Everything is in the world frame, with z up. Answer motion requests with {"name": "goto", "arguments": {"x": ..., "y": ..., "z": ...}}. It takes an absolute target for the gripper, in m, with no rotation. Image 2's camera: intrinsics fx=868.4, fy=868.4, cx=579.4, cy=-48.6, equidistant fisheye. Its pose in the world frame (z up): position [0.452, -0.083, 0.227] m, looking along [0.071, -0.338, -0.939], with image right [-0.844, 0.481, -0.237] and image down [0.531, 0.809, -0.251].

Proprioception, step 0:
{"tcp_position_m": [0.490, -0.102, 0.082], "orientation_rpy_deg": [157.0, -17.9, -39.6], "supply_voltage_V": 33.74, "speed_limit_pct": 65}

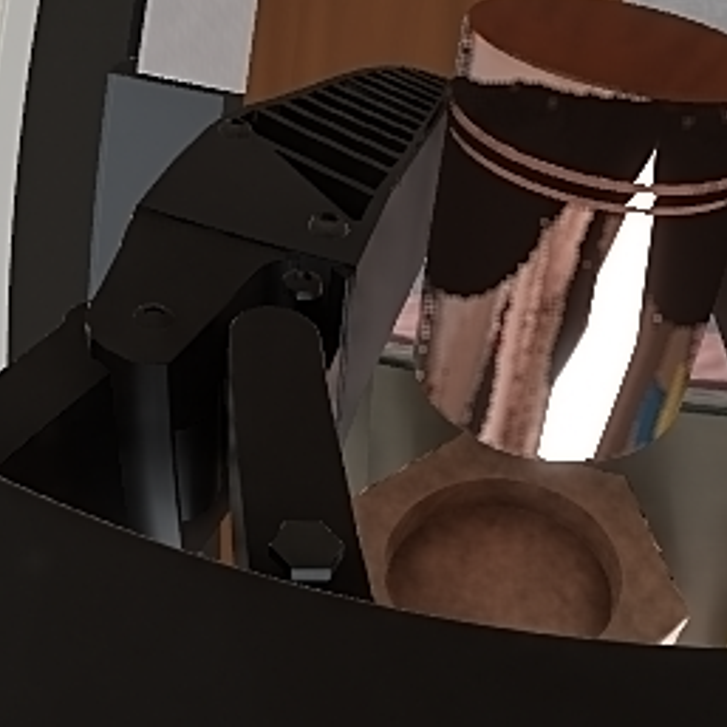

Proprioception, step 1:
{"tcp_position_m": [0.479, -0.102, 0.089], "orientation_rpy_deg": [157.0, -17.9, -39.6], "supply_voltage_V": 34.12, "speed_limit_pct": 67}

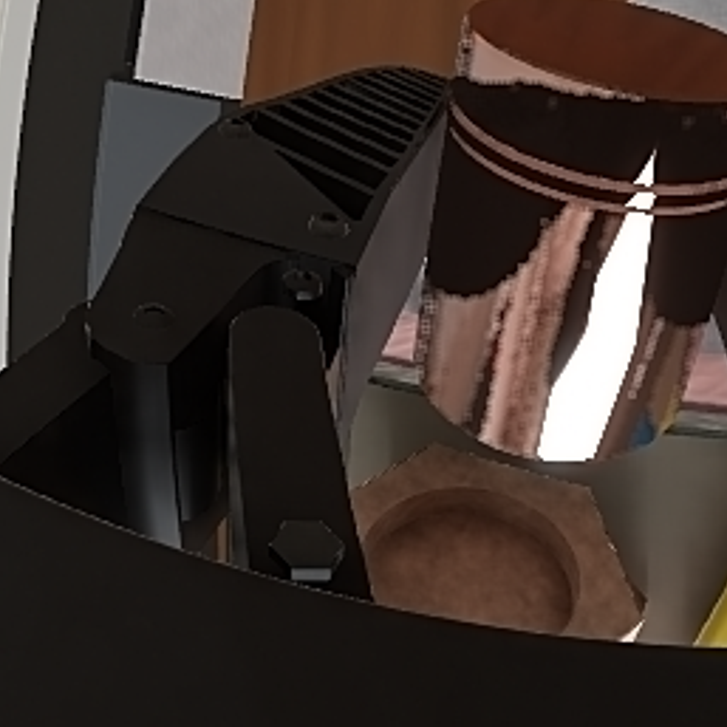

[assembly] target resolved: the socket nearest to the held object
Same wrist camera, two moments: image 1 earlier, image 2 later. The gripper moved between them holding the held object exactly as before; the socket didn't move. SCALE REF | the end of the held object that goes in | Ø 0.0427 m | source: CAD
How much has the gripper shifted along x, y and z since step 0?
[-0.011, 0.000, 0.007]
